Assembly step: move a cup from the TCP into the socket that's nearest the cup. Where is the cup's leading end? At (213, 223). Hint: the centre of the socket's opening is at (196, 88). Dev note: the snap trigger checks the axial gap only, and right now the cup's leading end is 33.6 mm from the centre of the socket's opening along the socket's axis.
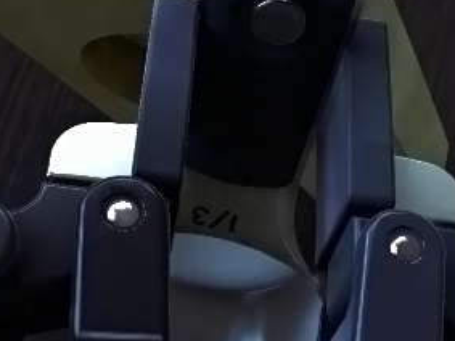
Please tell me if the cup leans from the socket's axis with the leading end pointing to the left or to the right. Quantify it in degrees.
1° left

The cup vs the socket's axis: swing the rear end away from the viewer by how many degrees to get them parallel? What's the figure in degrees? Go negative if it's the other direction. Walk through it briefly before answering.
If it were straight, the cup would be seen about 80° from end-on
It's seen about 52° from end-on
Its rear end leans 80 - 52 = 28° toward the viewer, so its leading end points away from the viewer
Answer: 28

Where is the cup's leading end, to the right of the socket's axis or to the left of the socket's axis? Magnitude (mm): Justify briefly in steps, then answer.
Leading end at (213, 223), socket at (196, 88)
Gap along the axis ≈ 33.6 mm
Pushed straight in, it lands at (243, 99)
Its miss has a component of 48.4 px to the right
Scale that way ≈ 3.84 px/mm
Offset = 48.4 / 3.84 = 12.6 mm
Answer: 12.6 mm right

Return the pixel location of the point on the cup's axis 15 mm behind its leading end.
(204, 271)

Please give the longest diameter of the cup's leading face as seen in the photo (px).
227

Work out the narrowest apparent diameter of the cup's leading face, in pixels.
140

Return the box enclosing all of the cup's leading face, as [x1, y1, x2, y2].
[103, 143, 326, 288]

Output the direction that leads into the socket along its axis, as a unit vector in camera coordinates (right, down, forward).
[0.24, -0.94, 0.24]

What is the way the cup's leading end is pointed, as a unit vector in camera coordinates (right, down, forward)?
[0.17, -0.73, 0.67]

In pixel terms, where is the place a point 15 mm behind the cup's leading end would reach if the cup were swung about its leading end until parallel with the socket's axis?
(199, 281)
